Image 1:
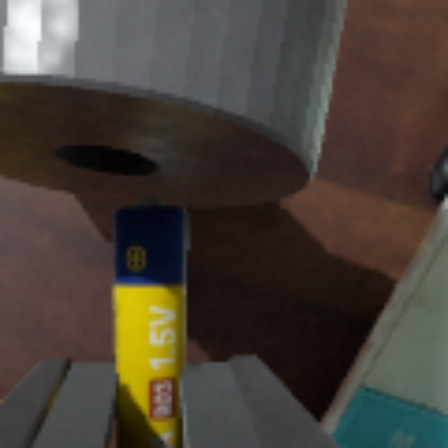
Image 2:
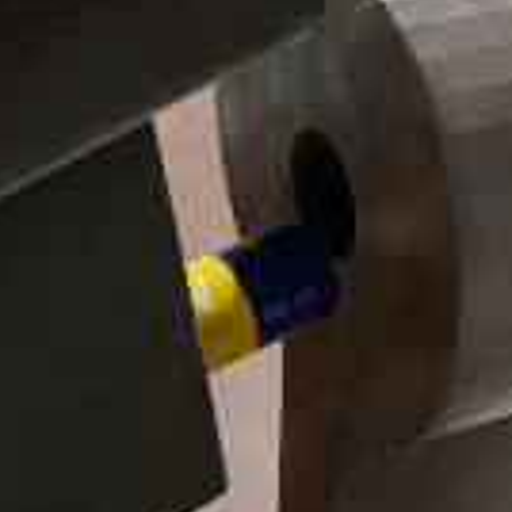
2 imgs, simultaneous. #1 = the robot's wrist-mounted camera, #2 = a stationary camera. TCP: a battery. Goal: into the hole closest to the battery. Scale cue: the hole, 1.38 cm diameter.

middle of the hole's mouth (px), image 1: (107, 161)
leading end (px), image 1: (150, 196)
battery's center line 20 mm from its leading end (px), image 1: (150, 348)
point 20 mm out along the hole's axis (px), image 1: (91, 321)
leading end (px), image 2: (323, 260)
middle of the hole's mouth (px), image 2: (321, 194)
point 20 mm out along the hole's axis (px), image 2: (139, 239)
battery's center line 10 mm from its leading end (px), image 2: (238, 300)
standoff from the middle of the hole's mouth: 2.9 mm
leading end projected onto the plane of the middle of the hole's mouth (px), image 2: (348, 254)
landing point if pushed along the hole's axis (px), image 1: (152, 173)
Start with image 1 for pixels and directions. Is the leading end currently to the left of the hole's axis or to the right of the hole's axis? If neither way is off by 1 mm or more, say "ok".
right
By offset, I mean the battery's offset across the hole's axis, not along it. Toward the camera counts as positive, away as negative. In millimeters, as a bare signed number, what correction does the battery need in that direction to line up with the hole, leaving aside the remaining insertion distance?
3.2
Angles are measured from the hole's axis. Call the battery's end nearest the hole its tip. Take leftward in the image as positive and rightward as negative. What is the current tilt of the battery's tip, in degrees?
8°
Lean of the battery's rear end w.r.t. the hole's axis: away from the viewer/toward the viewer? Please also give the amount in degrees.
6° away
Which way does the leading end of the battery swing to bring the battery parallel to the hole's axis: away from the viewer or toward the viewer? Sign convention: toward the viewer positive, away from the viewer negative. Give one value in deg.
-6
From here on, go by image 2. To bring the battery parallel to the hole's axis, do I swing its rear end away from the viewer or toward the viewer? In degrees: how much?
2° away
